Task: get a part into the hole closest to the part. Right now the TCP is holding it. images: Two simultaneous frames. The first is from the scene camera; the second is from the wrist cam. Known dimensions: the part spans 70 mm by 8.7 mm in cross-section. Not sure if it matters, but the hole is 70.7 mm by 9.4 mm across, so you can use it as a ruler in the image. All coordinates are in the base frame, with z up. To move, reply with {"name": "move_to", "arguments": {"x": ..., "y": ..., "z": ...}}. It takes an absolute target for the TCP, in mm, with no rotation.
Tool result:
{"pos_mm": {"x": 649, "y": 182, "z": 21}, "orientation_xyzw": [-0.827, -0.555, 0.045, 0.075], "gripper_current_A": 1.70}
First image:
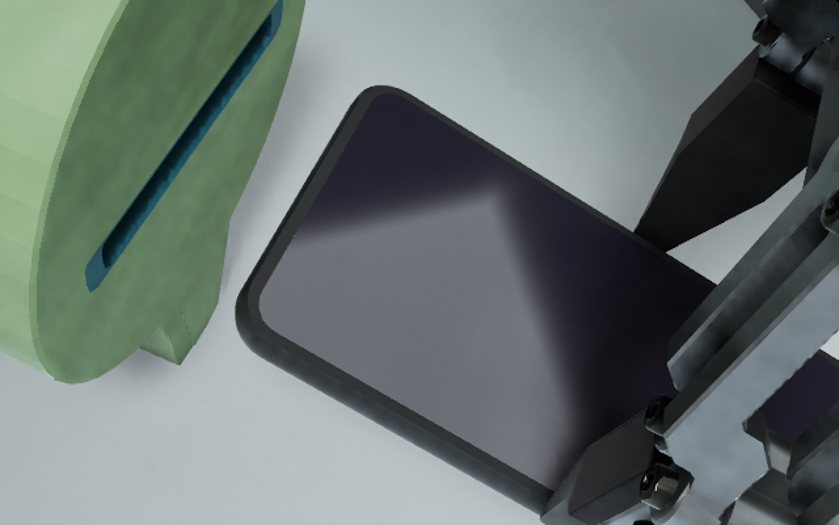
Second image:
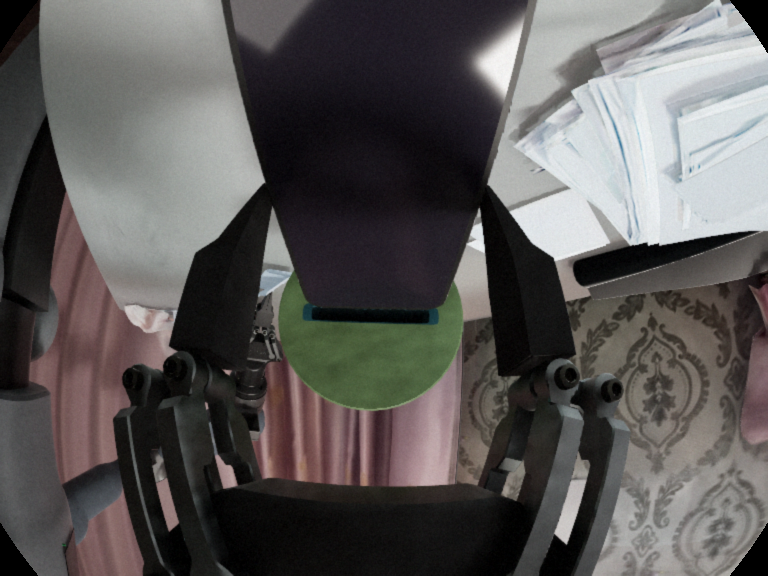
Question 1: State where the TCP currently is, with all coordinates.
{"x": 649, "y": 182, "z": 21}
